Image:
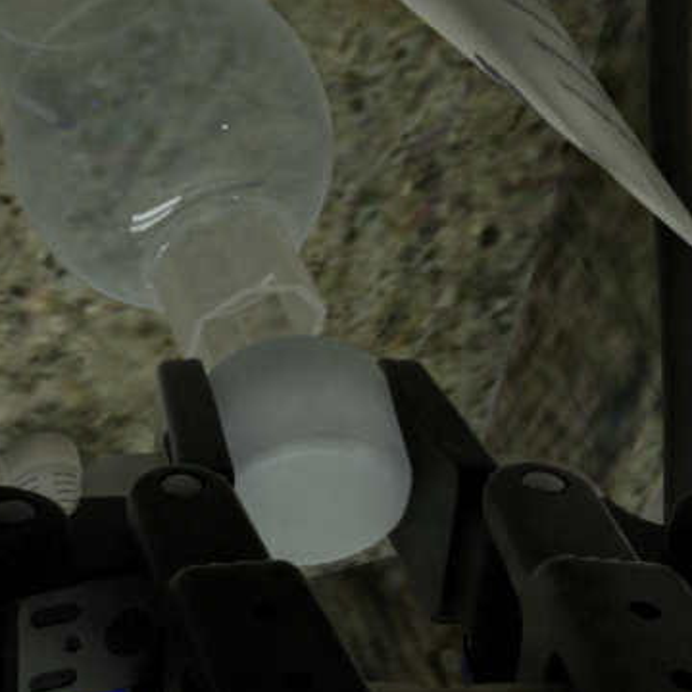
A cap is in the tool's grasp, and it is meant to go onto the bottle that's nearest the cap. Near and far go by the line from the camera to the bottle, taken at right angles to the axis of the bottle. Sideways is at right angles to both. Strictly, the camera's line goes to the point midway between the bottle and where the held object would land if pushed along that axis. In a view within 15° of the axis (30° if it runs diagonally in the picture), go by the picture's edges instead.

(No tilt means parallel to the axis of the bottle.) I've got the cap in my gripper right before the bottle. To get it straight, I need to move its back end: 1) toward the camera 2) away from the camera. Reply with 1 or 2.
2
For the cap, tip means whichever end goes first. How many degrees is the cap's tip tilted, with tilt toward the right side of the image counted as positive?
9°
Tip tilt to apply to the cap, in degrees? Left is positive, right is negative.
+9°
